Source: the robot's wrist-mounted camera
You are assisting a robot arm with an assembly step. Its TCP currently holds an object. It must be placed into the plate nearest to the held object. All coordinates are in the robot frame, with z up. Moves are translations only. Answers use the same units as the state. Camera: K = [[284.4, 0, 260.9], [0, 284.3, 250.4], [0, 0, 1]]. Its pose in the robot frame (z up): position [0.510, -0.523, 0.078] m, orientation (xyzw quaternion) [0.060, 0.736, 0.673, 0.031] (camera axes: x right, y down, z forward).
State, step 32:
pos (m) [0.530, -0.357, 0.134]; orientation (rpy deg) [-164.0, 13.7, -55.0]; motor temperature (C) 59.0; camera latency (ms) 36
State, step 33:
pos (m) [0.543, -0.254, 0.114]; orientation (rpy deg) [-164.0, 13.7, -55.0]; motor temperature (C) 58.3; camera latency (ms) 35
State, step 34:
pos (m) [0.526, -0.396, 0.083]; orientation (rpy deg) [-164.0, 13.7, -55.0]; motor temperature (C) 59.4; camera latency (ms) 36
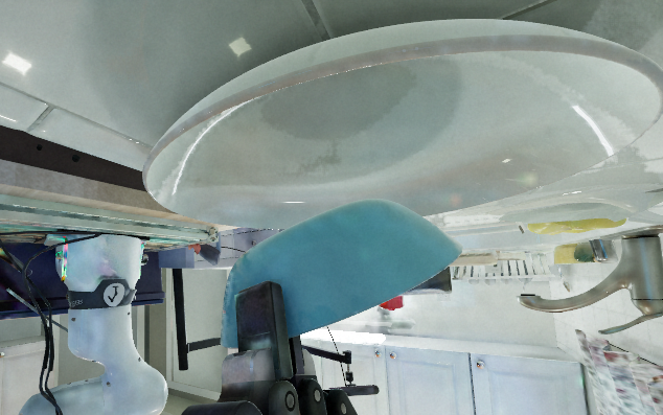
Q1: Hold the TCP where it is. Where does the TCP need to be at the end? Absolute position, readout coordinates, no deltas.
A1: [0.526, -0.396, 0.083]
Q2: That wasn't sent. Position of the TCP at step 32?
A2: [0.530, -0.357, 0.134]
